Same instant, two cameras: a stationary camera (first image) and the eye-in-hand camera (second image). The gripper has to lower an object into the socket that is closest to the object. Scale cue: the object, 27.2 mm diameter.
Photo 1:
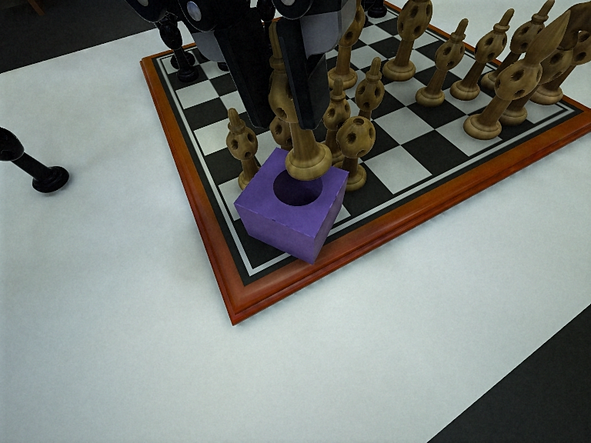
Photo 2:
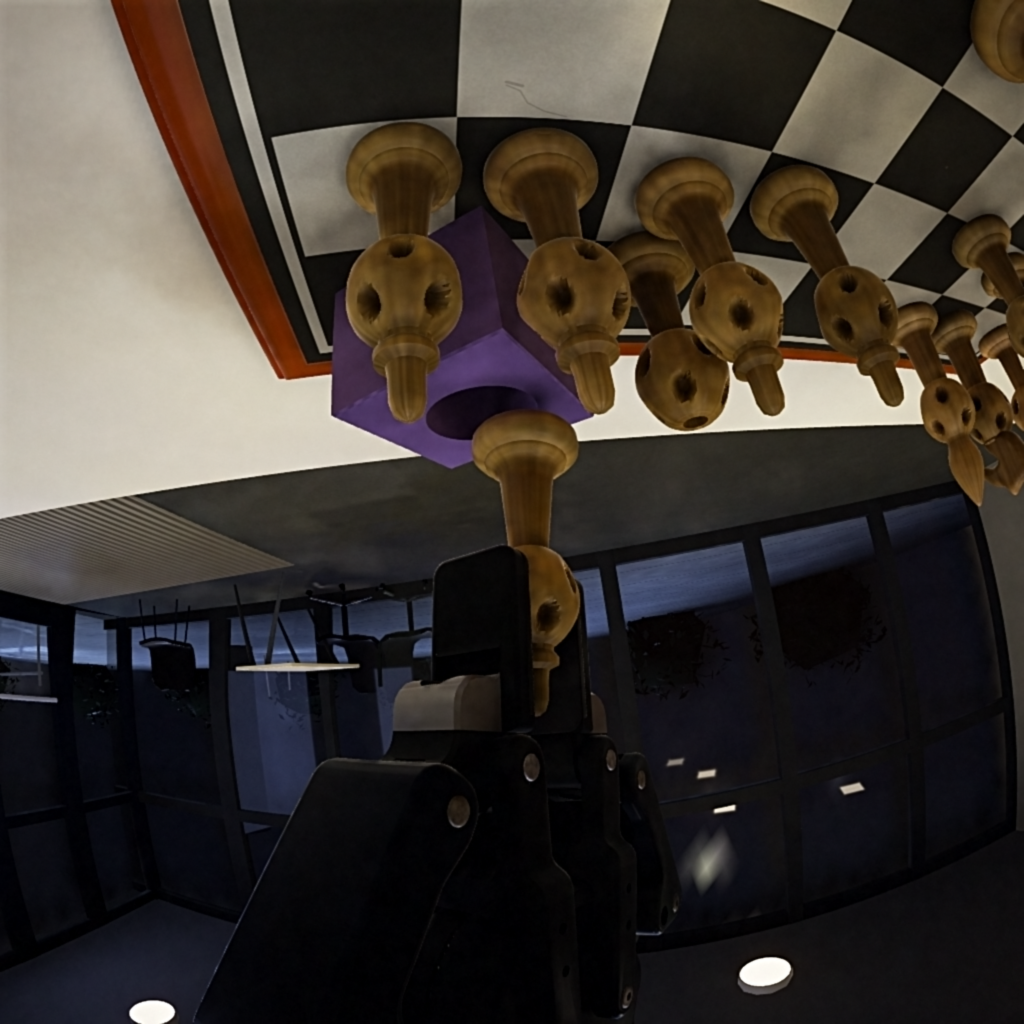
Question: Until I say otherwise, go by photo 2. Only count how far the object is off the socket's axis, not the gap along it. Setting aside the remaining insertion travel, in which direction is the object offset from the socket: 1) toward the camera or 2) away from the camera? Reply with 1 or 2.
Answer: 1
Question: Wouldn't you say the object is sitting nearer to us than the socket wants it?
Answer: Yes
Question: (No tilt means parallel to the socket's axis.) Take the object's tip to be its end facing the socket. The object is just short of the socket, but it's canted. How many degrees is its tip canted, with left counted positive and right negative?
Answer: -6°
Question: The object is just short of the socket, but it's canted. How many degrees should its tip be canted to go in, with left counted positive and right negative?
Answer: +6°
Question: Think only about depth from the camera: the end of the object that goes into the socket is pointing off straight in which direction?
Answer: Away from the camera
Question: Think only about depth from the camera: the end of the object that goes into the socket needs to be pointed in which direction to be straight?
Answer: Toward the camera
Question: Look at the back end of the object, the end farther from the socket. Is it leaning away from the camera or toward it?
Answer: Toward it
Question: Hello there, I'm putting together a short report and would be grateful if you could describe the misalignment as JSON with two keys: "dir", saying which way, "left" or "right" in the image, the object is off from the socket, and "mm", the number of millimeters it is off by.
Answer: {"dir": "right", "mm": 10.2}
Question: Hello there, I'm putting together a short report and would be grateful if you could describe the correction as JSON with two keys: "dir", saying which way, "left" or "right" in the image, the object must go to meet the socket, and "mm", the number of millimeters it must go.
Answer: {"dir": "left", "mm": 10.2}
